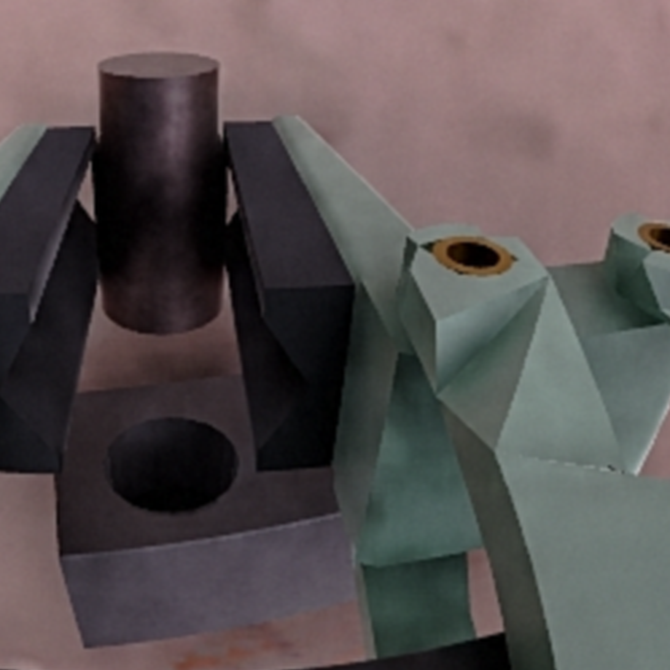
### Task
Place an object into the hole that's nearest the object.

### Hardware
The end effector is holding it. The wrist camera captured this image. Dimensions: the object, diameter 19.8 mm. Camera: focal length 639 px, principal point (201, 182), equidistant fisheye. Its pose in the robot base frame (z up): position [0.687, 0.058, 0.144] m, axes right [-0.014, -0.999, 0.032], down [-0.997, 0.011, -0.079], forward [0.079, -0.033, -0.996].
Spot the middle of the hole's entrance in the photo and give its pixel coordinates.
(170, 461)

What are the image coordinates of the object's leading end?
(162, 298)

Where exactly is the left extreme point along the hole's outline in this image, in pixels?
(102, 462)

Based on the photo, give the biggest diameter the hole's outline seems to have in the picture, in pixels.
136 px

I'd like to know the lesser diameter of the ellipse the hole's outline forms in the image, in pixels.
95 px

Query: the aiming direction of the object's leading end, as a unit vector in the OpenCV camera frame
[-0.01, 0.92, 0.38]

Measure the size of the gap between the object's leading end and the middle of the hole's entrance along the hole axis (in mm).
27.5 mm

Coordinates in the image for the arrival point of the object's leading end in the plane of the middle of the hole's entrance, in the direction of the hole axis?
(167, 424)

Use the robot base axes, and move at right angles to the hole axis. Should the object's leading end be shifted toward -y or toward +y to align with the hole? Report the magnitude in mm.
-y, 0.7 mm

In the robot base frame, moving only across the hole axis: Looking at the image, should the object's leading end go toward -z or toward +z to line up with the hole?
+z

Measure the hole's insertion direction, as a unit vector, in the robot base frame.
[-0.90, 0.00, -0.43]

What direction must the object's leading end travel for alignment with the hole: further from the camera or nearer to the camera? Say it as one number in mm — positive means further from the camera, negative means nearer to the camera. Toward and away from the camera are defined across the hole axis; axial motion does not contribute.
-9.7

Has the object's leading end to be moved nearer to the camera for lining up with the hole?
Yes

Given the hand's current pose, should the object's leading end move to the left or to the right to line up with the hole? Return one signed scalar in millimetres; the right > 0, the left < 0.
0.3

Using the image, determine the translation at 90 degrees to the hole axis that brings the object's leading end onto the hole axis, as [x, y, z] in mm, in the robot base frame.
[-4.2, -0.7, 8.7]
